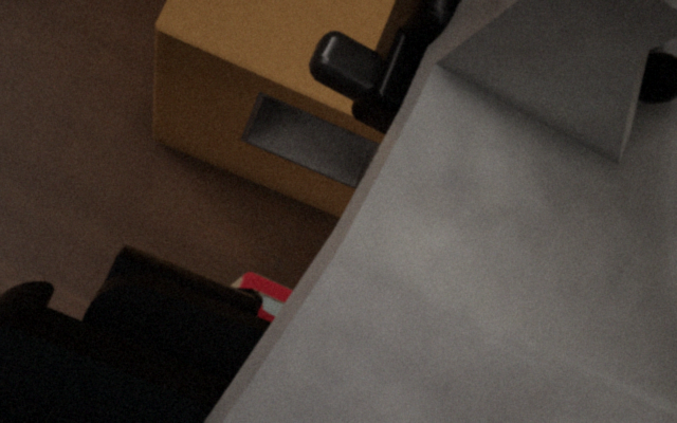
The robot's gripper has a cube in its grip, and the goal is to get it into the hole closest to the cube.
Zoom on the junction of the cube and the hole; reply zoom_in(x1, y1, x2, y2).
zoom_in(190, 50, 520, 380)
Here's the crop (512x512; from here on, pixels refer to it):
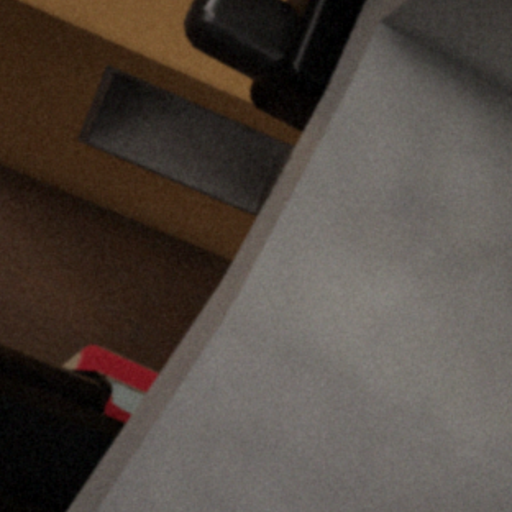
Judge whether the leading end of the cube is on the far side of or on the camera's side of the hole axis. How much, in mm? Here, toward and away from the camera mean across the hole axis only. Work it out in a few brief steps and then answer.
Leading end at [143, 396], hole at [192, 149]
Gap along the axis ≈ 36.6 mm
Pushed straight in, it lands at [216, 200]
Its miss has a component of 39.1 px away from the camera
Scale that way ≈ 2.06 px/mm
Offset = 39.1 / 2.06 = 19.0 mm
=> 19.0 mm to the far side
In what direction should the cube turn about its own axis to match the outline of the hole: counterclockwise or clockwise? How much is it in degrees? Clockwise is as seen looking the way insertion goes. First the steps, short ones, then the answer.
Across its leading end, its midline runs from [62, 360] to [221, 430]
Matched to the hole, that would run from [61, 362] to [224, 429]
So it's rolled about 5° clockwise
=> 5 degrees counterclockwise
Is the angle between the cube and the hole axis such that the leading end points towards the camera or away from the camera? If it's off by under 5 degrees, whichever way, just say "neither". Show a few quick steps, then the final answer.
If it were straight, the cube would be seen about 82° from end-on
It's seen about 74° from end-on
Its rear end leans 82 - 74 = 8° towards the camera, so its leading end points away from the camera
=> away
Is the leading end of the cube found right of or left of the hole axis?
right
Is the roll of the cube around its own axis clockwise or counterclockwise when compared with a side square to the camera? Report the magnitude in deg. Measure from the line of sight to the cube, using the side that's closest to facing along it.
13 degrees clockwise
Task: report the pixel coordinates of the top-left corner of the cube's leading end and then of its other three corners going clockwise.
[41, 378], [87, 339], [257, 416], [190, 443]
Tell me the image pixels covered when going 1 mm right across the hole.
6.3
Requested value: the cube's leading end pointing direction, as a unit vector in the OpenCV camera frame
[0.31, -0.86, 0.42]
